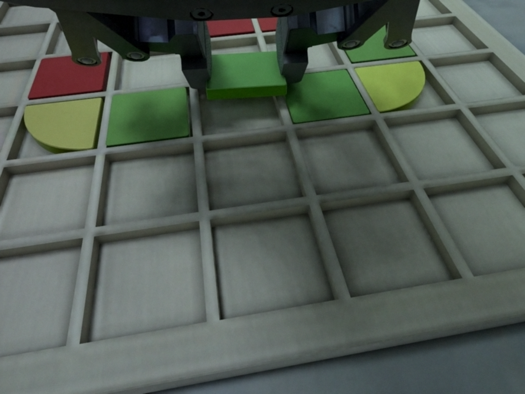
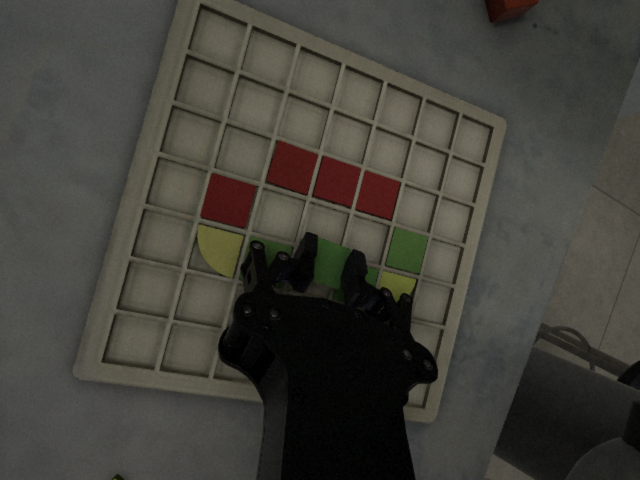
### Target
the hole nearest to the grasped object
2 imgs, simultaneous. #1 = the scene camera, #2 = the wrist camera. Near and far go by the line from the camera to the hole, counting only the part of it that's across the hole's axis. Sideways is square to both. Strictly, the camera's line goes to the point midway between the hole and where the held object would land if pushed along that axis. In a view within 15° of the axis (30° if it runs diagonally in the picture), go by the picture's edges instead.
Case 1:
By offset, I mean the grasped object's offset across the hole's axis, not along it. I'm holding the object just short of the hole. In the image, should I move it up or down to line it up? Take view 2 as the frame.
down
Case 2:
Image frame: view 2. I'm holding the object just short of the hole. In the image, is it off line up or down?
up
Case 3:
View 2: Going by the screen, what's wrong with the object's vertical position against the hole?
It's high
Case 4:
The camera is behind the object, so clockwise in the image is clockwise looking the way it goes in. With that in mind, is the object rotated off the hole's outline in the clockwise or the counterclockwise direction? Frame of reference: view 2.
It's rotated off in the clockwise direction.
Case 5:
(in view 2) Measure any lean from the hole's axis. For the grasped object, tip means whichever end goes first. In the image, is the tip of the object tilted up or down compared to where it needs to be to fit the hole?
down
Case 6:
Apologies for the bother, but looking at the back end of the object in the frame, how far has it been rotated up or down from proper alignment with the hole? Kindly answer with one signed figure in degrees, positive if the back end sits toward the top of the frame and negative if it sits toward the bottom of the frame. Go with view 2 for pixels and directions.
+7°
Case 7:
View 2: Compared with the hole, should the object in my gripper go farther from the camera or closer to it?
It should go closer to the camera.
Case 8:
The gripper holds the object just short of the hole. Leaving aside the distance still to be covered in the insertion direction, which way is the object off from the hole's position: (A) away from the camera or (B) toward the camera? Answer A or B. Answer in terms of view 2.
A
